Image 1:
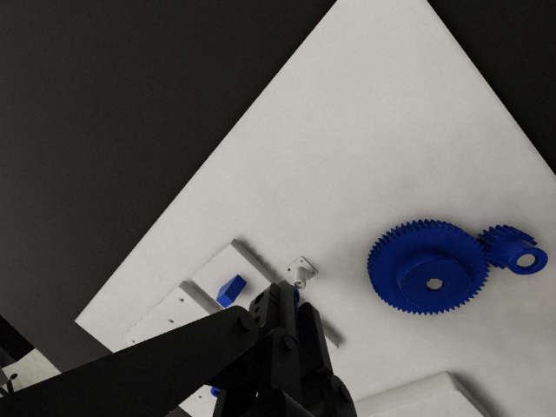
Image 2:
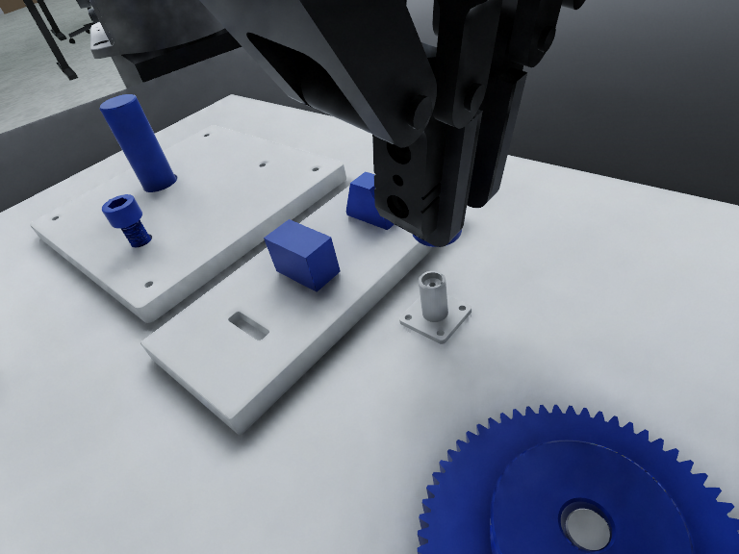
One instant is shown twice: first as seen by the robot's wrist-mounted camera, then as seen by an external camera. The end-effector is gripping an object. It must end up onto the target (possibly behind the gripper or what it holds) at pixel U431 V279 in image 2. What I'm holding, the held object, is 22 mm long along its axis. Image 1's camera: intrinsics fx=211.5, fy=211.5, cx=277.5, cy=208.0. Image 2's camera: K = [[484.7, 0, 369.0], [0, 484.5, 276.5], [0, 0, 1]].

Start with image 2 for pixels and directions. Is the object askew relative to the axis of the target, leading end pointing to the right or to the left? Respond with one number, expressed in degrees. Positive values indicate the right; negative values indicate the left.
-3
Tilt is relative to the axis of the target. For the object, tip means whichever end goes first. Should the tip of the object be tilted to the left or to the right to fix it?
The tip should be tilted to the right.
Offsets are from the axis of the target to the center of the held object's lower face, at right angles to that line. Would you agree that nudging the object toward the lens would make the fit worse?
No
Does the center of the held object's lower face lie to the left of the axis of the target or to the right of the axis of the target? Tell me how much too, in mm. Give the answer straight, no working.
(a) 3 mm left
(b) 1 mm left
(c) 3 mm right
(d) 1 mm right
c
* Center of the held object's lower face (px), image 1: (287, 293)
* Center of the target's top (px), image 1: (299, 285)
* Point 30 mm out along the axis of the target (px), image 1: (293, 323)
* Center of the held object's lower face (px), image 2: (436, 231)
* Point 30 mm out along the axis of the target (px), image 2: (423, 195)
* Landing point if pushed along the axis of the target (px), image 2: (439, 264)
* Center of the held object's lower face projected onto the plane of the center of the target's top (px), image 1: (290, 279)
